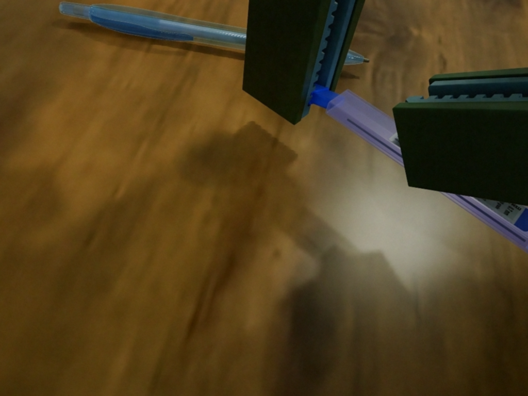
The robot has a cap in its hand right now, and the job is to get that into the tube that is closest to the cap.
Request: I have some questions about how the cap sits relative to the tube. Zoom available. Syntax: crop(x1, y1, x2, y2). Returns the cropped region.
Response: crop(270, 50, 370, 150)
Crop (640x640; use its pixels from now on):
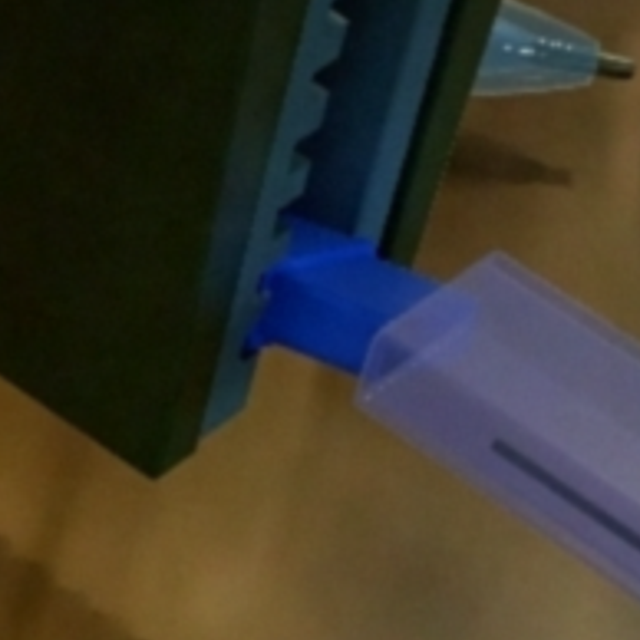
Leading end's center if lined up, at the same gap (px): (412, 316)
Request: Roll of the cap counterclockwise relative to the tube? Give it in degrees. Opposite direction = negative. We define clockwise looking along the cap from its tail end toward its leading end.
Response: 18.5
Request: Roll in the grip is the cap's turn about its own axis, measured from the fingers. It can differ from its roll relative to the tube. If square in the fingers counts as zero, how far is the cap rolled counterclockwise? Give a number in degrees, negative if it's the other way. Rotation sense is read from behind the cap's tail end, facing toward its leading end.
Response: 18.2
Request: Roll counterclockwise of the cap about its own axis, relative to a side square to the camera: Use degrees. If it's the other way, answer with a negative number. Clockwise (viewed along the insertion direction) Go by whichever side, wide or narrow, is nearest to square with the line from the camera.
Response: -18.1
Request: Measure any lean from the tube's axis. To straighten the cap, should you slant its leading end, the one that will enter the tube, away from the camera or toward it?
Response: away
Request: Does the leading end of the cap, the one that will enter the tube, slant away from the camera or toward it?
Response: toward
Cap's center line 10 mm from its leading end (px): (272, 278)
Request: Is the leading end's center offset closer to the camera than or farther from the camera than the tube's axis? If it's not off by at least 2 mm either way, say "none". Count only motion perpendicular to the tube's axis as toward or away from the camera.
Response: Farther
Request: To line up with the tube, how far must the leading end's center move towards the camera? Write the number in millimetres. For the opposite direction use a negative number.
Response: 4.2
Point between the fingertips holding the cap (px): (116, 261)
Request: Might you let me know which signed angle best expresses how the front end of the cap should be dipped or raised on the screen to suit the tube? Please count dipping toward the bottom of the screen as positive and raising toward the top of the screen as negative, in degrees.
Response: +10.8°
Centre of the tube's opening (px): (425, 325)
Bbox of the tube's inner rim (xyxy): [358, 256, 491, 395]
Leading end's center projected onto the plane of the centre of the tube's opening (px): (443, 349)
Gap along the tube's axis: 0.9 mm
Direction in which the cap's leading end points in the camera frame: [0.75, 0.43, -0.51]
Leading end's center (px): (430, 340)
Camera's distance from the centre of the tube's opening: 15.5 cm
